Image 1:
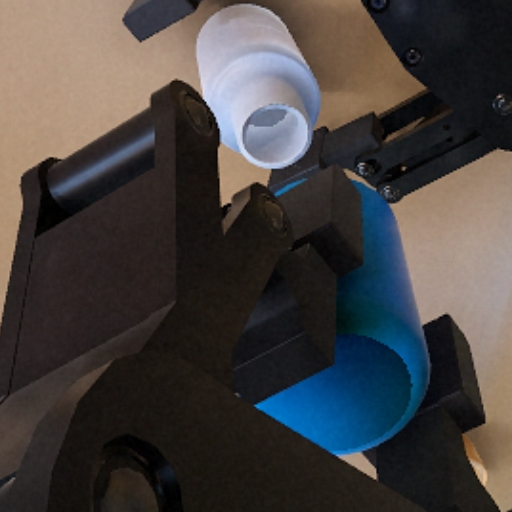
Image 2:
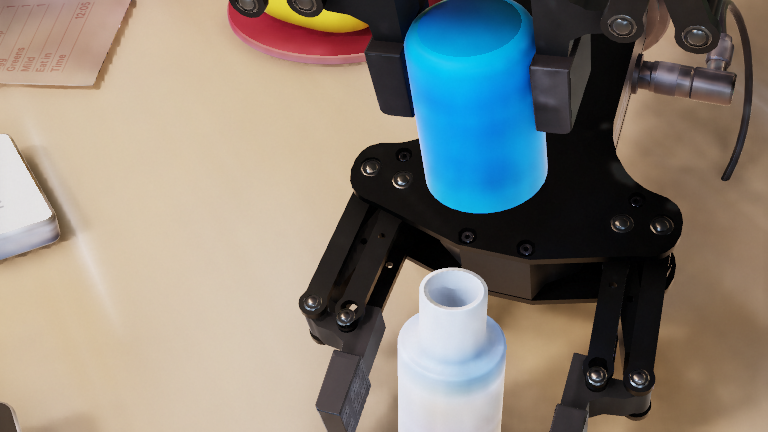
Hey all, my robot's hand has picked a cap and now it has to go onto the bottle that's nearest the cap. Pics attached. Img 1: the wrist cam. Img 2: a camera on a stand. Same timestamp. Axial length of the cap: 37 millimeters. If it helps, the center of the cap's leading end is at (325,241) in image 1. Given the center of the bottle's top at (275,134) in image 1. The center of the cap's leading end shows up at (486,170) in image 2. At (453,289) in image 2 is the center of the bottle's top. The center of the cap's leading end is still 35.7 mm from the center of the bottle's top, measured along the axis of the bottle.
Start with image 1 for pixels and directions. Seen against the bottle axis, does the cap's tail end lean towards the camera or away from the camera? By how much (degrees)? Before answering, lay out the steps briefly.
Leading end at (325,241)
30 mm back along its center line: (333,356)
If it were straight, that would be at (368,353)
The difference has a component of 8.2 px towards the camera
At about 5.42 px/mm, that's 8.2 / 5.42 = 1.5 mm
Its tail end leans asin(1.5 / 30) = 3° that way, so its leading end points away from the camera
Answer: Towards, 3°
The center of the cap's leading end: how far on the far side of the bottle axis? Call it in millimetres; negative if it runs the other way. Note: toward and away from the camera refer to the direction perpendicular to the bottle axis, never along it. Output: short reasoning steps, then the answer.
Image 1: leading end at (325,241), bottle at (275,134)
Image 2: leading end at (486,170), bottle at (453,289)
Let g be the gap along the axis, d the offset away from image 1's camera, and s the offset to the right in image 1
s ≈ 1.9 mm
In image 1 it looks 20.6 mm out along the axis: 0.42 g + 0.91 d - 0.01 s = 20.6
In image 2 it looks 25.5 mm out along the axis: 0.75 g - 0.36 d + 0.56 s = 25.5
Solving: g = 35.6 mm, d = 6.2 mm
Answer: 6.2
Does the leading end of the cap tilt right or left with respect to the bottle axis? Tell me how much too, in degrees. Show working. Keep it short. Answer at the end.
Leading end at (325,241)
30 mm back along its center line: (333,356)
If it were straight, that would be at (368,353)
The difference has a component of 34.2 px left
At about 7.24 px/mm, that's 34.2 / 7.24 = 4.7 mm
Its tail end leans asin(4.7 / 30) = 9° that way, so its leading end points right
Answer: Right, 9°
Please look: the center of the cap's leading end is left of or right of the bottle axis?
Right
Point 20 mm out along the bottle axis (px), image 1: (290,176)
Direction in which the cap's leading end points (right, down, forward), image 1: [-0.14, -0.42, 0.90]
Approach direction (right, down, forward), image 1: [-0.30, -0.42, 0.86]
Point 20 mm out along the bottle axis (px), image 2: (455,222)
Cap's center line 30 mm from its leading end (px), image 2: (472,56)
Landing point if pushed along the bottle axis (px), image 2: (479,295)
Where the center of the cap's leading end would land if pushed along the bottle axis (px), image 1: (292,155)
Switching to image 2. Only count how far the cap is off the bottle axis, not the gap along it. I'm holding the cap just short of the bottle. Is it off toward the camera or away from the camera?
It's off toward the camera.
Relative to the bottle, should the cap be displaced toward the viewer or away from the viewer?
Away from the viewer
